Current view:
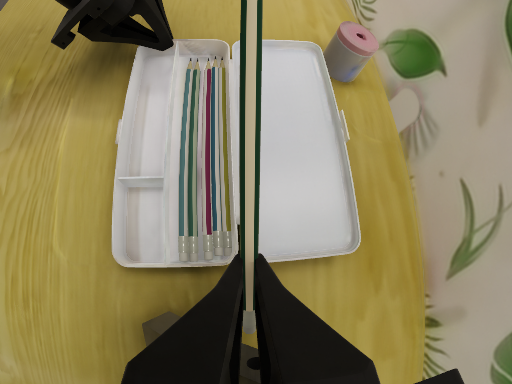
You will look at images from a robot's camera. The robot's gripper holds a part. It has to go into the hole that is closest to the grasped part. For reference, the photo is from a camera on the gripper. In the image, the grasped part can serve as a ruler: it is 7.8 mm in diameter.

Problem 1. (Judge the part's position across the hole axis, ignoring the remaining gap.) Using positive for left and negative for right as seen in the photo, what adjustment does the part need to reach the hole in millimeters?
-4 mm
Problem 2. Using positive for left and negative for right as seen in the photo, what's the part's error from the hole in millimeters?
+4 mm
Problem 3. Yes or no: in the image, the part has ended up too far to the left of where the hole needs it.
Yes
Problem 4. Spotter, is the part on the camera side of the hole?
No
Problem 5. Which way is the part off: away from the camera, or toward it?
away
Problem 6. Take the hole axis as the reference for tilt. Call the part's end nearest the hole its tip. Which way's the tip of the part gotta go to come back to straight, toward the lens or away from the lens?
Toward
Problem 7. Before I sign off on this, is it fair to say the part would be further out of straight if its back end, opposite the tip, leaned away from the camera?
No
